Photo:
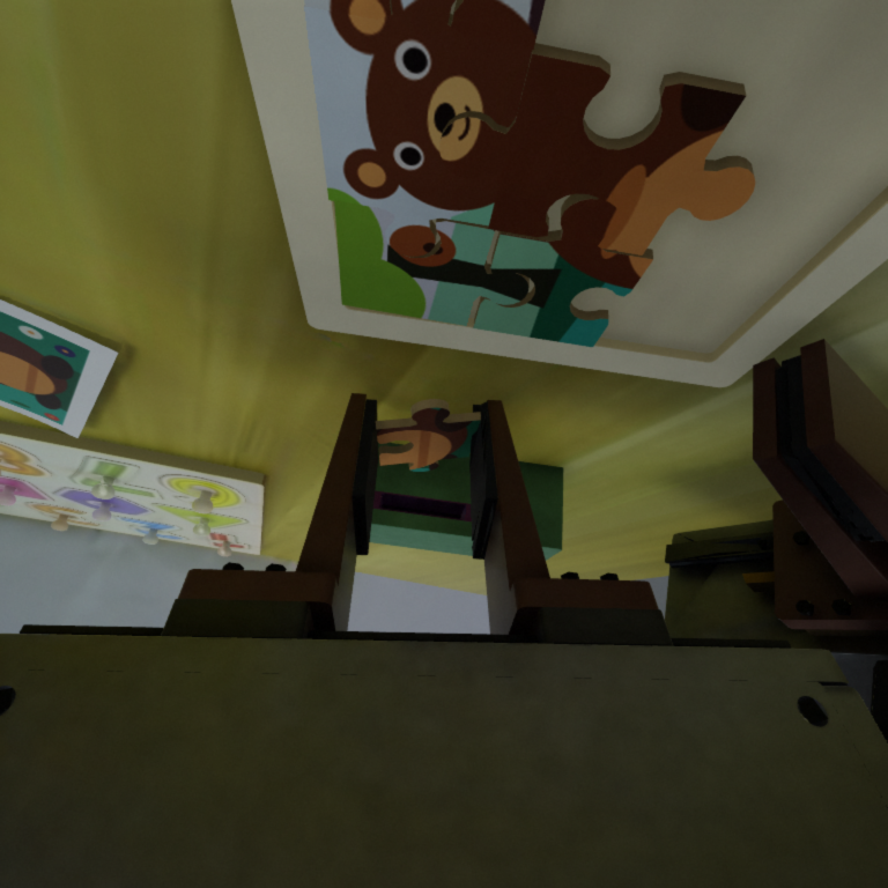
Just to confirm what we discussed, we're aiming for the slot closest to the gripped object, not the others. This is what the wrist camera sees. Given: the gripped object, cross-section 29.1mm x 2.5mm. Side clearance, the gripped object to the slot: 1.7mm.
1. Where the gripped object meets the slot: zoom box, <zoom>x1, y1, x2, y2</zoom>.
<zoom>340, 320, 560, 540</zoom>
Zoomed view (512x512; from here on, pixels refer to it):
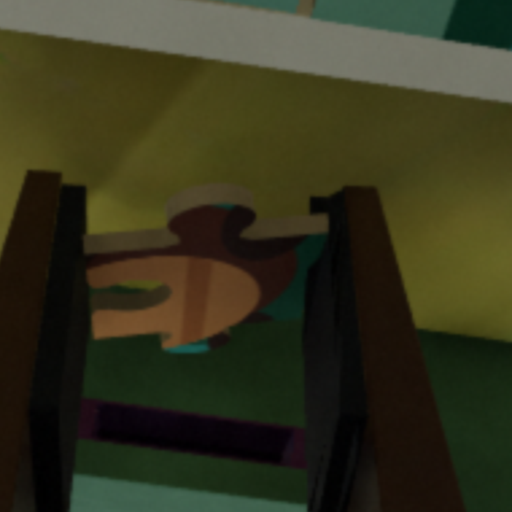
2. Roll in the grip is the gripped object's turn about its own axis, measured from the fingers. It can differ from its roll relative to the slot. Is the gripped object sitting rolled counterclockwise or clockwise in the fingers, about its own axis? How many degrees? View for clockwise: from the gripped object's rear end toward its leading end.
counterclockwise, 9°
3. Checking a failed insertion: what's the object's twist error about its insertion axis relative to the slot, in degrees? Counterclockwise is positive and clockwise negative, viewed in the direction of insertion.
14°
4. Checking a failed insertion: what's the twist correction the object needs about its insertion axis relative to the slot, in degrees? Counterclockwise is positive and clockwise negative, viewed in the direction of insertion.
-14°
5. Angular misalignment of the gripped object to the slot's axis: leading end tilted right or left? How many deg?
right, 1°
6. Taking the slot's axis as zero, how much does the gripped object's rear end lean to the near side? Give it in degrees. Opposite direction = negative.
1
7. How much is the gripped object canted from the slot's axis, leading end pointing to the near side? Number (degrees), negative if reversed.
-1
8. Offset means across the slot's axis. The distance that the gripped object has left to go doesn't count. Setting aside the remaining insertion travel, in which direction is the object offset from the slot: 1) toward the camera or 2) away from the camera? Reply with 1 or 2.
2
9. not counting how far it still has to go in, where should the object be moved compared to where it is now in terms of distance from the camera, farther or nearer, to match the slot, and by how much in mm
nearer, 7.2 mm
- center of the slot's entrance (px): (194, 433)
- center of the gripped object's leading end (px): (193, 344)
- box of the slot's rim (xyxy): [91, 402, 294, 464]
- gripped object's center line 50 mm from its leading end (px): (212, 193)
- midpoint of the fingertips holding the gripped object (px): (198, 262)
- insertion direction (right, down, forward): [-0.10, 0.39, 0.91]
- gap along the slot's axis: 20.7 mm
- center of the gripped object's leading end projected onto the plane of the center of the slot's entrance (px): (185, 388)
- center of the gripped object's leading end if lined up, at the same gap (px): (203, 393)
